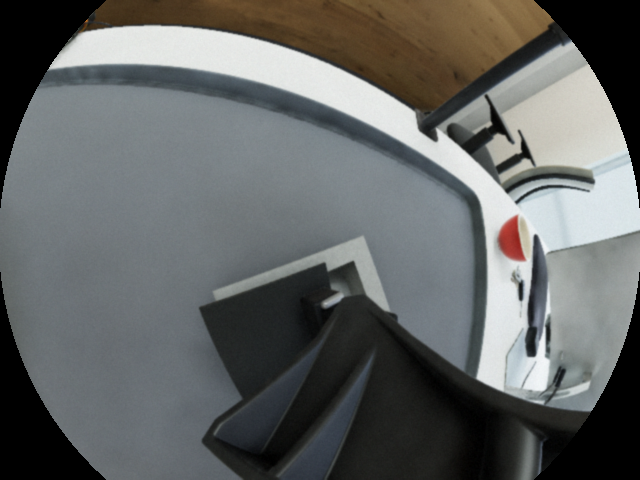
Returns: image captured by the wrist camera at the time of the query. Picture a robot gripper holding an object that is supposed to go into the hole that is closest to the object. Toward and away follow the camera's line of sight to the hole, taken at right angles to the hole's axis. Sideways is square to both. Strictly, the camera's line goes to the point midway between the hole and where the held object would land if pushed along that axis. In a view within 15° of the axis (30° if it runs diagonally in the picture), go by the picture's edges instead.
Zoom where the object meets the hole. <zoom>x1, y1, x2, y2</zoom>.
<zoom>90, 110, 460, 480</zoom>
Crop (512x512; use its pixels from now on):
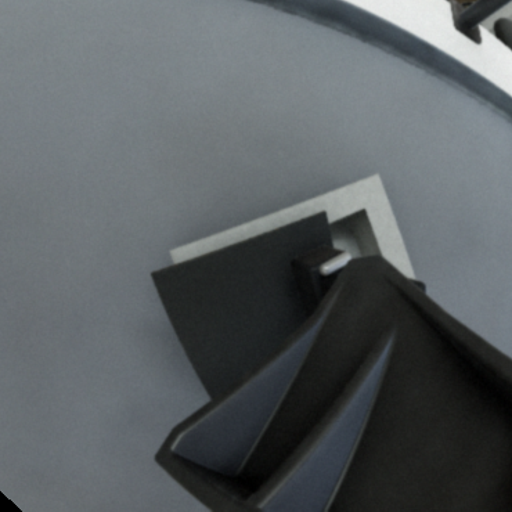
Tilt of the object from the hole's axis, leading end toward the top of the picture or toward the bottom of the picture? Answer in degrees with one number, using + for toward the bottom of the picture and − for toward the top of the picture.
-3
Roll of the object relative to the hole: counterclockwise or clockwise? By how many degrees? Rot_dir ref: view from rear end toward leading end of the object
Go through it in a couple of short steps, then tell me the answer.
Across its leading end, its midline runs from [181, 345] to [337, 275]
Matched to the hole, that would run from [183, 348] to [337, 272]
So it's rolled about 2° clockwise
Answer: 2 degrees clockwise
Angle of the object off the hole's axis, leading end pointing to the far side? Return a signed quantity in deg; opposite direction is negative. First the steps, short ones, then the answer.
If it were straight, the object would be seen about 18° from end-on
It's seen about 33° from end-on
Its rear end leans 33 - 18 = 15° to the far side, so its leading end points to the near side
Answer: -15
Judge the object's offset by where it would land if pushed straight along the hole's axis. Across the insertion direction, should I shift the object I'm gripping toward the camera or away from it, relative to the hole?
I should shift it away from the camera.
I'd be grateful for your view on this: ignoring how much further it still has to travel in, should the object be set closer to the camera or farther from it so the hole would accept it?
farther
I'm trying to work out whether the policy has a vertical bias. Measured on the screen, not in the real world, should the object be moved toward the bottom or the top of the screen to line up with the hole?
Top
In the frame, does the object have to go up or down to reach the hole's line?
It has to go up in the frame.
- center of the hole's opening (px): [324, 297]
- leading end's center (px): [266, 310]
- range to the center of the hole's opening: 14.2 cm
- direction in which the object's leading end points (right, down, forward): [-0.55, 0.00, 0.83]
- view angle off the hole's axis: 26 degrees
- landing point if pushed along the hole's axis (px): [260, 304]
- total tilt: 15 degrees
